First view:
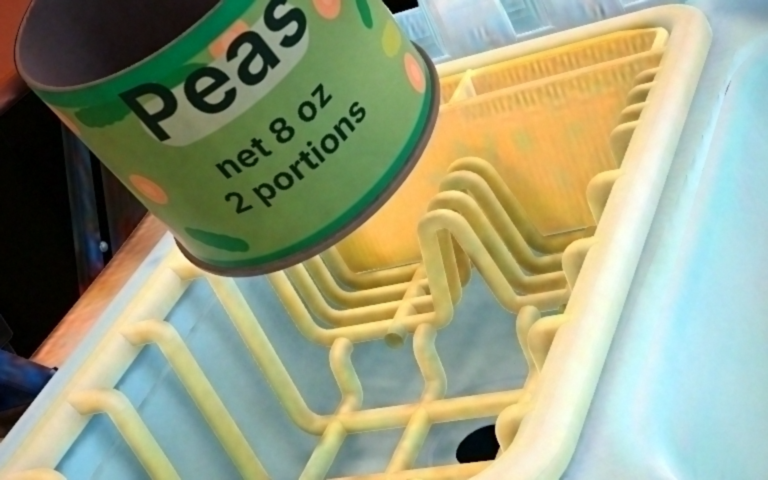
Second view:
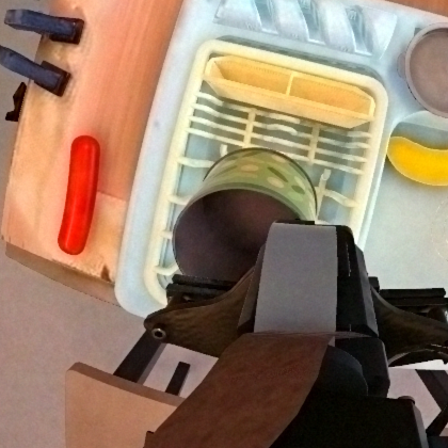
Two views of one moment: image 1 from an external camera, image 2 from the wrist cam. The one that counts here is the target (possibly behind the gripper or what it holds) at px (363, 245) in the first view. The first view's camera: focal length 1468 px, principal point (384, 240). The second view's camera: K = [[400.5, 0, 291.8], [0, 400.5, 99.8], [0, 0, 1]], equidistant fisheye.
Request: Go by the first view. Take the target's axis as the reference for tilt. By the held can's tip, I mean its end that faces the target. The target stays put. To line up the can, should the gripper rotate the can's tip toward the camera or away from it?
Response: Rotate the tip 14° toward the camera.
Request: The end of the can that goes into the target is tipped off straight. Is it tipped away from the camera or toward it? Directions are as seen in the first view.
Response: away
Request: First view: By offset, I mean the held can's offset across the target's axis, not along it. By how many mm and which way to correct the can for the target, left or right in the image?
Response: 2 mm right
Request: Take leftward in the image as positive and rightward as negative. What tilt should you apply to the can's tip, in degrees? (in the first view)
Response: 10°
